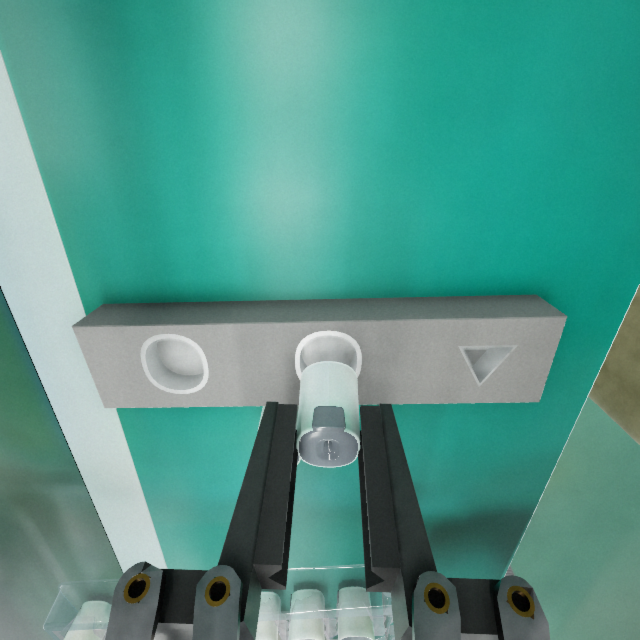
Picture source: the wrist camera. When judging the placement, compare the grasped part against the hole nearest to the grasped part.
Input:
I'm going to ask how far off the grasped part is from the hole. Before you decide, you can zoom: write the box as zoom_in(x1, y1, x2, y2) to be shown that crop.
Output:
zoom_in(250, 290, 430, 470)
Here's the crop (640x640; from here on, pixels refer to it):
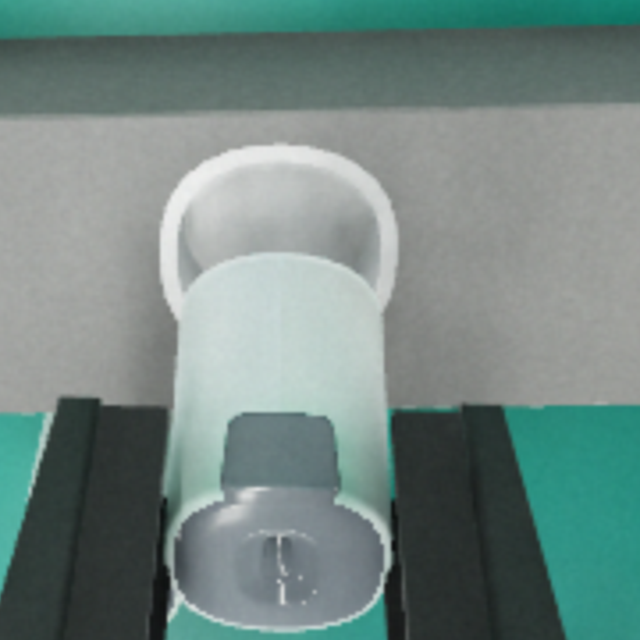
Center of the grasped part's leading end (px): (280, 331)
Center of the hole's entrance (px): (278, 258)
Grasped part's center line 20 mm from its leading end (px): (279, 454)
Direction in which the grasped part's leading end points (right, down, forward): [0.03, -0.61, 0.79]
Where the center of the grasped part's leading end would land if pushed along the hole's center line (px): (279, 287)
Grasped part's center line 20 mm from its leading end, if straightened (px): (282, 432)
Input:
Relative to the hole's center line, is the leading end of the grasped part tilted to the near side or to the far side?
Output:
Near side
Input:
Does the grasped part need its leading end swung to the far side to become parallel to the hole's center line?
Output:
Yes
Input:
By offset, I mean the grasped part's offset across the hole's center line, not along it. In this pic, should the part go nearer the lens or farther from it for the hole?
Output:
Nearer
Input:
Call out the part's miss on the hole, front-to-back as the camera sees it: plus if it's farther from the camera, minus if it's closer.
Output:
+4.9 mm
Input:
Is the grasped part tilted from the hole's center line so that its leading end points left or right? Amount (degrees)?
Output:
Right, 1°
